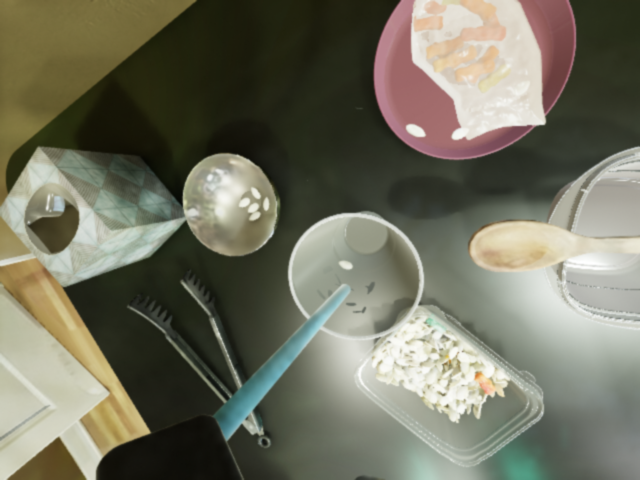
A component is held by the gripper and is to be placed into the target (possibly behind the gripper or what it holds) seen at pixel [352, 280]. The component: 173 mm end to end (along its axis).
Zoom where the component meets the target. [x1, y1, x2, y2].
[200, 120, 470, 390]
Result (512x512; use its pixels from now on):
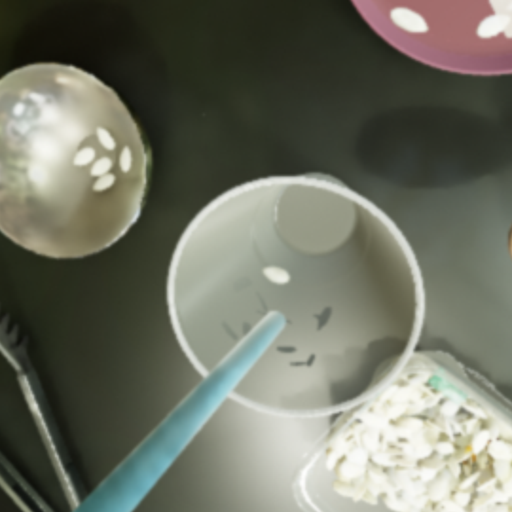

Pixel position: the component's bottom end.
(276, 320)

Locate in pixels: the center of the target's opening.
(289, 303)

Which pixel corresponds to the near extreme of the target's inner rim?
(324, 187)

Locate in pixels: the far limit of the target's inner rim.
(257, 406)

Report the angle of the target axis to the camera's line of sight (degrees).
22

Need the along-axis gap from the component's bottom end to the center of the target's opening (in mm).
29.9

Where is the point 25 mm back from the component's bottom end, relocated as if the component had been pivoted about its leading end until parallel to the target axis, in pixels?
(265, 353)

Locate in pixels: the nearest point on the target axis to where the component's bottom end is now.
(279, 335)

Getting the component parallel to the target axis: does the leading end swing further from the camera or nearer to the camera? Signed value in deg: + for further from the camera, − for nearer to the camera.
-2

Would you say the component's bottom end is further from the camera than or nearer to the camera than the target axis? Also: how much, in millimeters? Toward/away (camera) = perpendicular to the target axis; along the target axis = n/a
5.0 mm nearer

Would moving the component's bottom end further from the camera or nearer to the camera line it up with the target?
further

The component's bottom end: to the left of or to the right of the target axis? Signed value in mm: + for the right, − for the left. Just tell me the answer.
-2.5

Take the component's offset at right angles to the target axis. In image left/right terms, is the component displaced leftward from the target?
Yes

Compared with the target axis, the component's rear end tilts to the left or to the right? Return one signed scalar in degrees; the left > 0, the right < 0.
9

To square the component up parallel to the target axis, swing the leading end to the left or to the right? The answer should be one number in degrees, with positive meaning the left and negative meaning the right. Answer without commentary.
9
